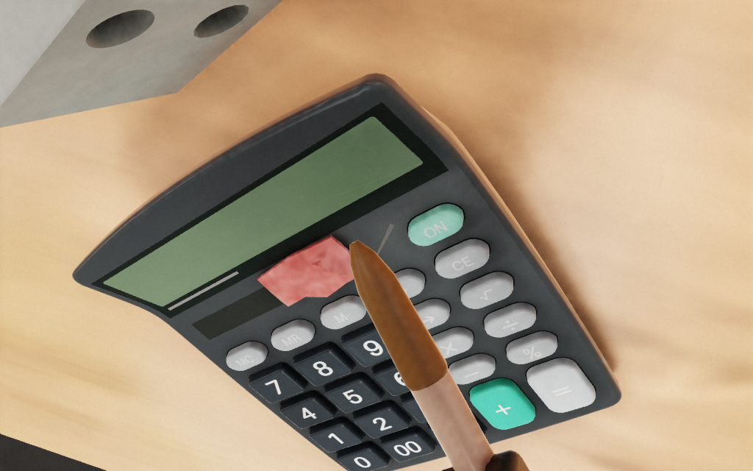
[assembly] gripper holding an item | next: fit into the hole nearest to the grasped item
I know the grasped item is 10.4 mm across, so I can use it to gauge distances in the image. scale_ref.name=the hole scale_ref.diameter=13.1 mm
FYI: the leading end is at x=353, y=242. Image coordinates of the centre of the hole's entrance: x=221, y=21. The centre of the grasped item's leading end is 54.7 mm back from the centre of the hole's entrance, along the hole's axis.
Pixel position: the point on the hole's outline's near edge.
x=215, y=12

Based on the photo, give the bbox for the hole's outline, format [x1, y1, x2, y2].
[193, 4, 248, 37]

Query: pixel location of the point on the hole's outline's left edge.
x=194, y=35

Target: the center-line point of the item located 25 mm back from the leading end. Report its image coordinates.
x=408, y=342

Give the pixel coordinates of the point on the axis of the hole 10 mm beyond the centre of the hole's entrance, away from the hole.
x=244, y=64

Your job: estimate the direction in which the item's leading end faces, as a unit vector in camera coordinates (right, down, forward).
[-0.48, -0.88, -0.07]

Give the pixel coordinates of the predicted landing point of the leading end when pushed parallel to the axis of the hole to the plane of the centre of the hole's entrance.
x=229, y=10

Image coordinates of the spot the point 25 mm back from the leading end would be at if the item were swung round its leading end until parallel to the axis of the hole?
x=407, y=342

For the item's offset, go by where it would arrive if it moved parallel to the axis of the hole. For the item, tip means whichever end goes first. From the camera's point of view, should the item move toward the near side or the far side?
Toward the far side.

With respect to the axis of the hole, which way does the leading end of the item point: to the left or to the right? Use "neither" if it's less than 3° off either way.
neither
